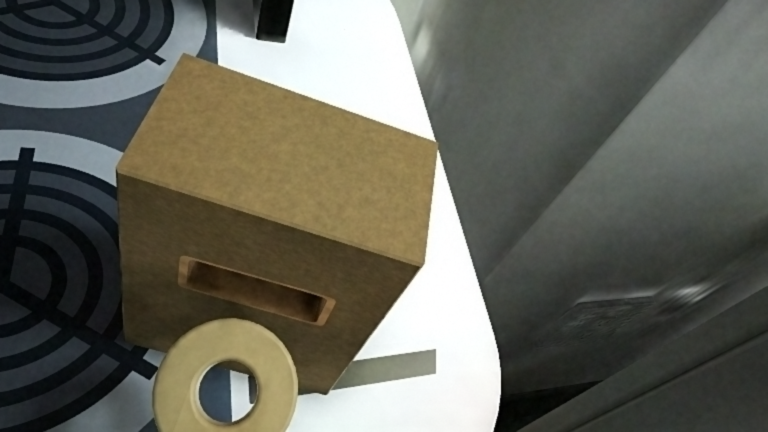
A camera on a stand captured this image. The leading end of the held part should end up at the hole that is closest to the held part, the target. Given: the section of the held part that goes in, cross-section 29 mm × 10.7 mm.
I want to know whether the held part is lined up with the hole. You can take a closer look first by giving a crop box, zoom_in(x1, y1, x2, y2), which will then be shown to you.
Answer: zoom_in(110, 132, 410, 432)
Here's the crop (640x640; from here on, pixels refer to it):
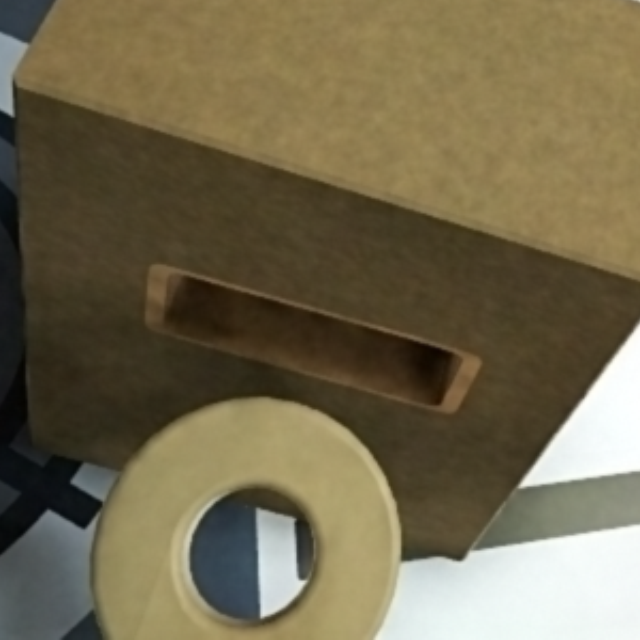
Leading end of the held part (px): (294, 404)
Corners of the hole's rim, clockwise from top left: (169, 268), (467, 355), (438, 409), (161, 329)
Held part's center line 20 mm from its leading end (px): (232, 605)
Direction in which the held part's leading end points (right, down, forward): [0.24, -0.93, 0.29]
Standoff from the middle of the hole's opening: 8 mm
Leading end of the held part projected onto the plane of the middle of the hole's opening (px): (316, 337)
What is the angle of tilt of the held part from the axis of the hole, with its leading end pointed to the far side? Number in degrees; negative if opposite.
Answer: -22
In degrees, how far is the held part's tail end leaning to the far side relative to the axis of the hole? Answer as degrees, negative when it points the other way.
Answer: 22
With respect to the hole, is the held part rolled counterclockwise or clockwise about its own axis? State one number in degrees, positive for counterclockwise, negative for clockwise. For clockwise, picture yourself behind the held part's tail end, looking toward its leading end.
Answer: 1
